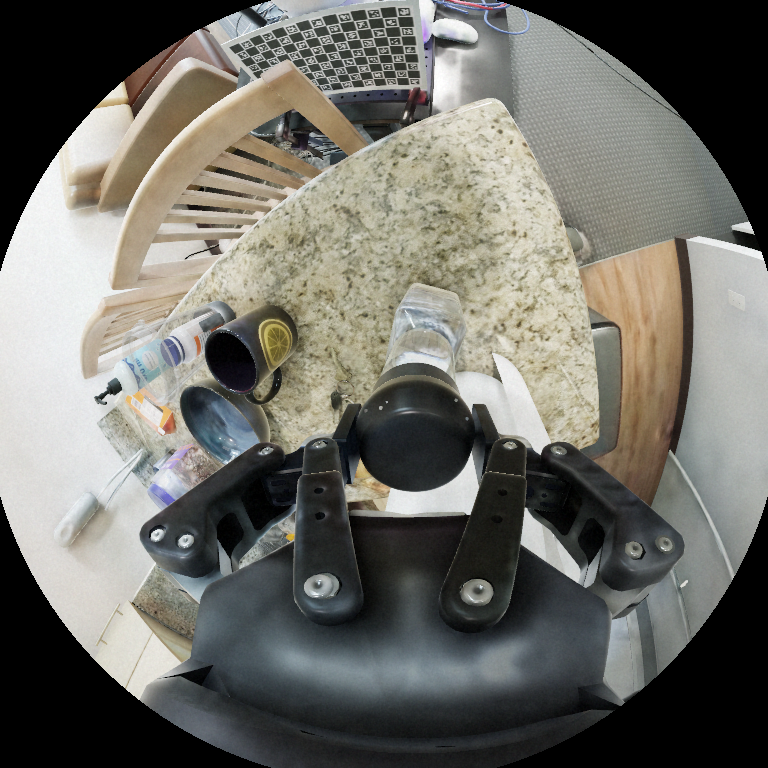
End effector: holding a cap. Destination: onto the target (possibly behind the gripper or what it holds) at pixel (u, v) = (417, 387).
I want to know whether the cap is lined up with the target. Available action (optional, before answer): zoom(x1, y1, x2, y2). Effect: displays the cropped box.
zoom(320, 310, 500, 490)
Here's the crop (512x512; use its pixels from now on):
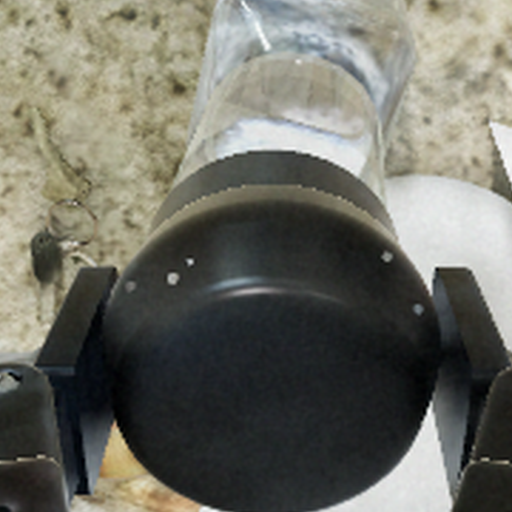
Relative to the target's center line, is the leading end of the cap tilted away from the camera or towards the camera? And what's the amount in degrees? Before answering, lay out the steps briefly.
If it were straight, the cap would be seen about 35° from end-on
It's seen about 31° from end-on
Its tail end leans 35 - 31 = 4° towards the camera, so its leading end points away from the camera
Answer: away, 4°
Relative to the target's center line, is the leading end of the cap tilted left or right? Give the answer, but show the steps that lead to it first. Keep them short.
Leading end at (272, 268)
30 mm back along its center line: (270, 368)
If it were straight, that would be at (252, 377)
The difference has a component of 15.9 px right
At about 6.52 px/mm, that's 15.9 / 6.52 = 2.4 mm
Its tail end leans asin(2.4 / 30) = 5° that way, so its leading end points left
Answer: left
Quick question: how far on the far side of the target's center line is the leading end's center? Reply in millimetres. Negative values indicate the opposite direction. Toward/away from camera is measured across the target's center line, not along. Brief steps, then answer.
Leading end at (272, 268), target at (276, 220)
Gap along the axis ≈ 16.4 mm
Pushed straight on, it lands at (280, 222)
Its miss has a component of 1.4 px away from the camera
Scale that way ≈ 4.23 px/mm
Offset = 1.4 / 4.23 = 0.3 mm
Answer: 0.3
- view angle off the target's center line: 31°
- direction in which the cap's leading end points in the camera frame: [0.11, -0.44, 0.89]
